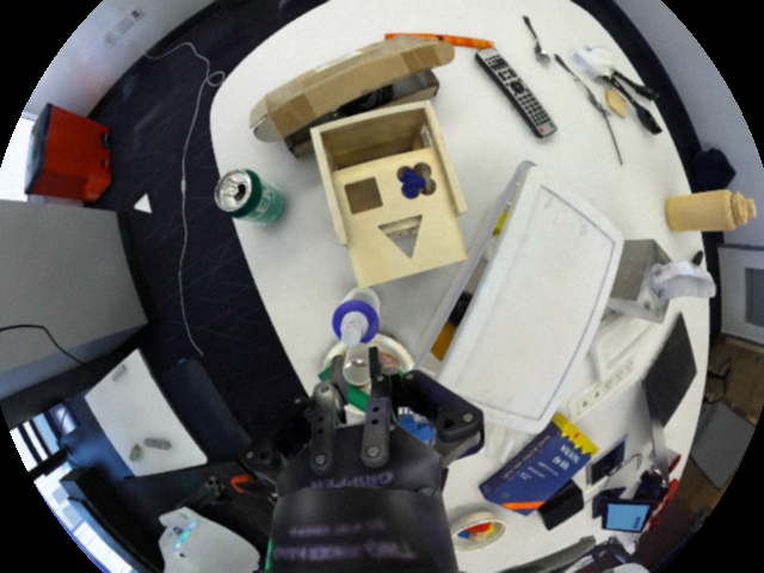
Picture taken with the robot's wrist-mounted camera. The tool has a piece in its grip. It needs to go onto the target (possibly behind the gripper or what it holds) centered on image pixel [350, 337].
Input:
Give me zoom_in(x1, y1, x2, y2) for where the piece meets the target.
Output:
zoom_in(280, 280, 400, 400)
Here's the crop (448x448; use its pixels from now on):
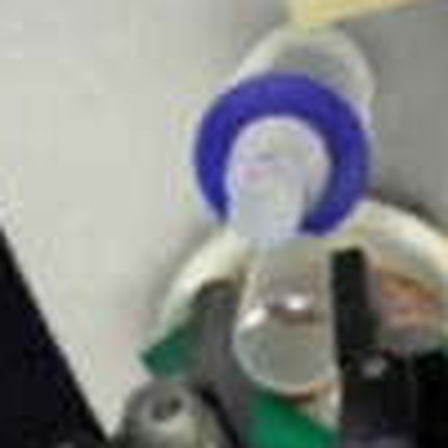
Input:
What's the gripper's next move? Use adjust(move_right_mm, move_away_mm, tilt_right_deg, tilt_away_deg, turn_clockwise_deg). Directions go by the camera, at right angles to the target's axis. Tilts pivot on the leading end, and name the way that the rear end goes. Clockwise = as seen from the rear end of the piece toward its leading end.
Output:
adjust(-12.6, -7.2, 0, -2, 0)
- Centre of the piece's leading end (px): (302, 282)
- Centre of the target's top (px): (263, 214)
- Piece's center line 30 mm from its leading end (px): (290, 340)
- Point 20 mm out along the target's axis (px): (253, 241)
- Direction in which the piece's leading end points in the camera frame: [0.00, -0.14, 0.99]
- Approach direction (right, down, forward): [0.00, -0.11, 0.99]
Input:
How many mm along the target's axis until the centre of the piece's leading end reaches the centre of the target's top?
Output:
Unclear at this size: about 7 to 33 mm. A closer look would settle it.
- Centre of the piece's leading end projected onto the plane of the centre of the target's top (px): (307, 257)
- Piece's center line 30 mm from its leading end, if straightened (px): (291, 336)
